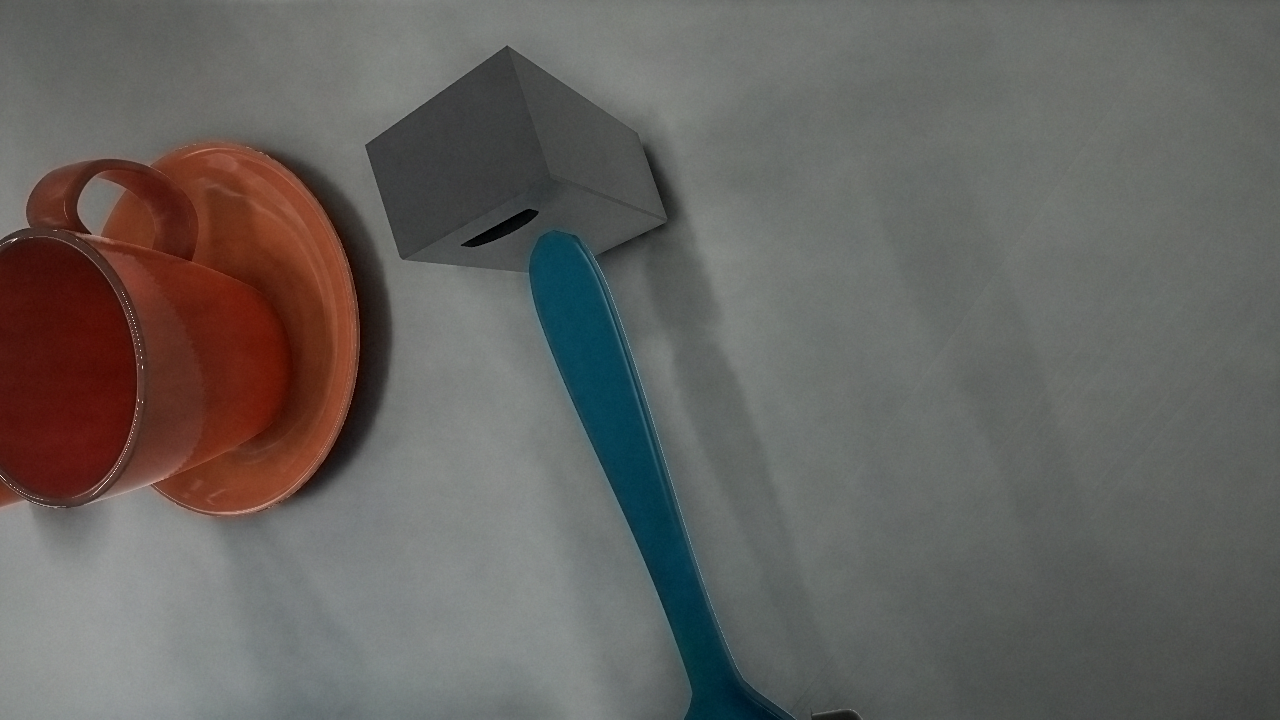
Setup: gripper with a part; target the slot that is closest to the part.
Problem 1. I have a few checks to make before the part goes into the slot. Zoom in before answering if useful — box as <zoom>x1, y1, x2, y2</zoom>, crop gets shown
<zoom>260, 100, 760, 600</zoom>
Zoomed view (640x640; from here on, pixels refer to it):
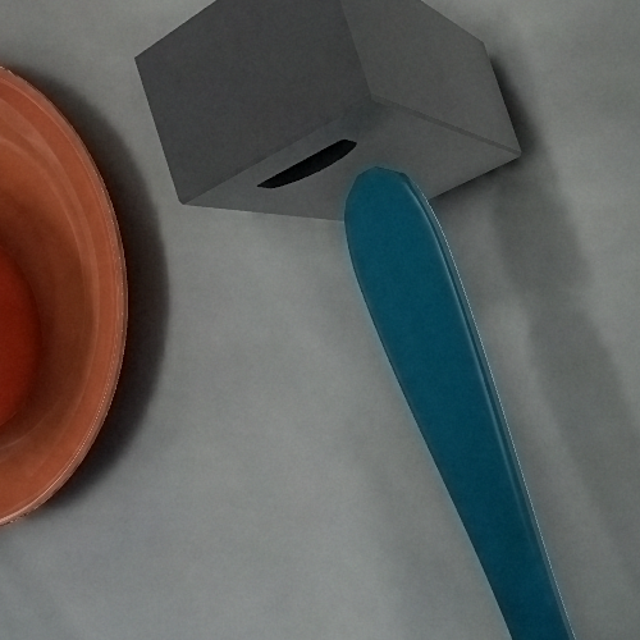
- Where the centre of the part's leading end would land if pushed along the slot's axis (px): (359, 140)

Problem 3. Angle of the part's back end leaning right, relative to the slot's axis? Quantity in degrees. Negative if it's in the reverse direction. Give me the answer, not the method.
3.4
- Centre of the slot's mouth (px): (311, 166)
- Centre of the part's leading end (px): (369, 172)
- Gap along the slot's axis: 4.2 mm
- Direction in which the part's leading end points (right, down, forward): [-0.37, -0.93, 0.04]

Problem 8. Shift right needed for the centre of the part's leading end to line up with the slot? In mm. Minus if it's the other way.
-6.6

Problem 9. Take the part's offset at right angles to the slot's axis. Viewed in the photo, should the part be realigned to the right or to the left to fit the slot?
Left

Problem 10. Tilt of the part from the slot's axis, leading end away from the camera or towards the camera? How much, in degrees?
Towards, 0.9°

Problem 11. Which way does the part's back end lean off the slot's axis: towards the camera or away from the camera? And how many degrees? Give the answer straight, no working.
Away, 0.9°

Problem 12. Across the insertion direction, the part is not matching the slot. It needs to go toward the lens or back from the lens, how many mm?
Back from the lens, 3.9 mm.
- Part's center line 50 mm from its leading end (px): (523, 556)
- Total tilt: 3.6°
